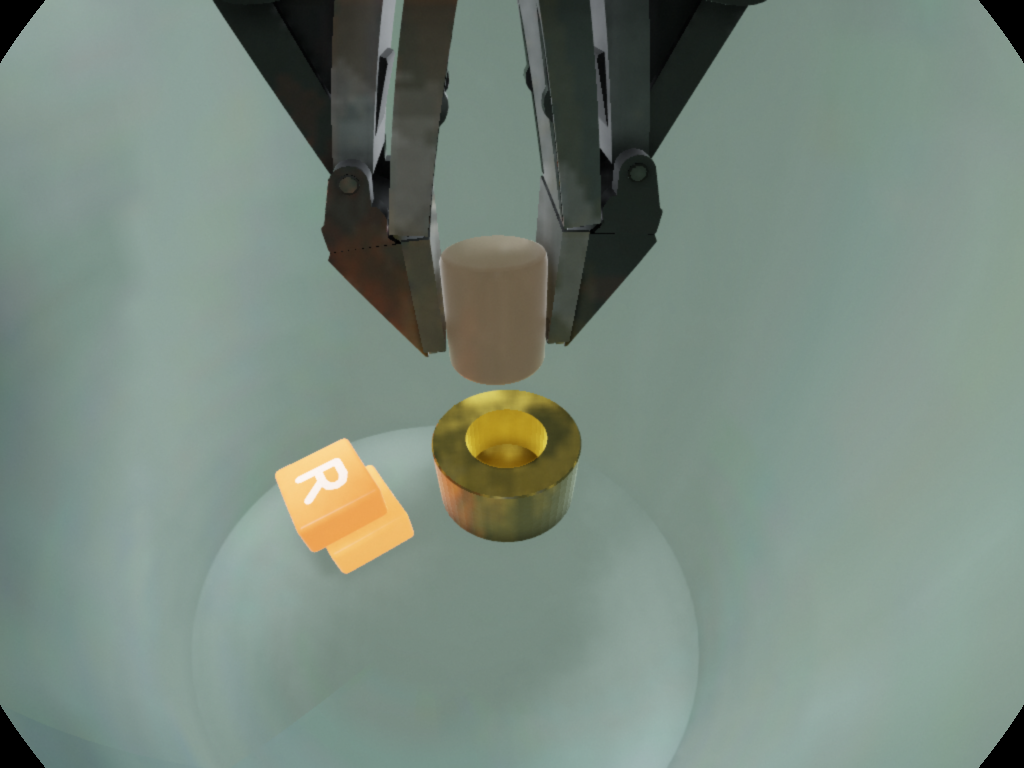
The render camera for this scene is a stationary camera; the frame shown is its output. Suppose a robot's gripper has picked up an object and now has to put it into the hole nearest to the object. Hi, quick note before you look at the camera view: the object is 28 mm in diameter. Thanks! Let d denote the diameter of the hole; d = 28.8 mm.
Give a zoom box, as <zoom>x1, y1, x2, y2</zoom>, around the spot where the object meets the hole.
<zoom>220, 130, 630, 540</zoom>
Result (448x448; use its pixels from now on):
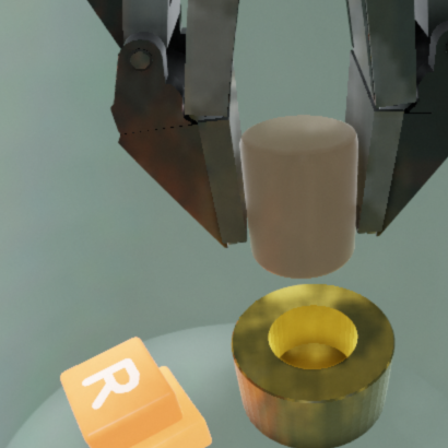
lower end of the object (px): (303, 249)
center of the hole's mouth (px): (312, 335)
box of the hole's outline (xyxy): [268, 305, 357, 369]
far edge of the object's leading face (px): (303, 223)
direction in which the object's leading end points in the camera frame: [0.01, 0.78, 0.62]
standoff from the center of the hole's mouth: 34.7 mm
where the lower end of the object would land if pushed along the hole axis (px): (305, 338)
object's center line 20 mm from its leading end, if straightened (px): (301, 183)
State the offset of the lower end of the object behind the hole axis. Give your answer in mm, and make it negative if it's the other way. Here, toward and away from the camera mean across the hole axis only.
-1.3
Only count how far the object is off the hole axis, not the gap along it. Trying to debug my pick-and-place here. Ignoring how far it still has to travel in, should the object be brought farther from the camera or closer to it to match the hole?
Farther
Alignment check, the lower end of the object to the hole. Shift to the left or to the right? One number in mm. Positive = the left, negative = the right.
-2.3
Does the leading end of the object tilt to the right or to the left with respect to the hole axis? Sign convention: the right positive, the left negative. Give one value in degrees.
0.6
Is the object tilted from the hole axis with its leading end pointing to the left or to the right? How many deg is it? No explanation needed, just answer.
0.6° right
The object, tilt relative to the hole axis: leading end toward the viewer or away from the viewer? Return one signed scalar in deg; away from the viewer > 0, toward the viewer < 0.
-0.3
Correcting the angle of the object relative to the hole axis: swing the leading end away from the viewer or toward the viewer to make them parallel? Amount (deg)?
0.3° away
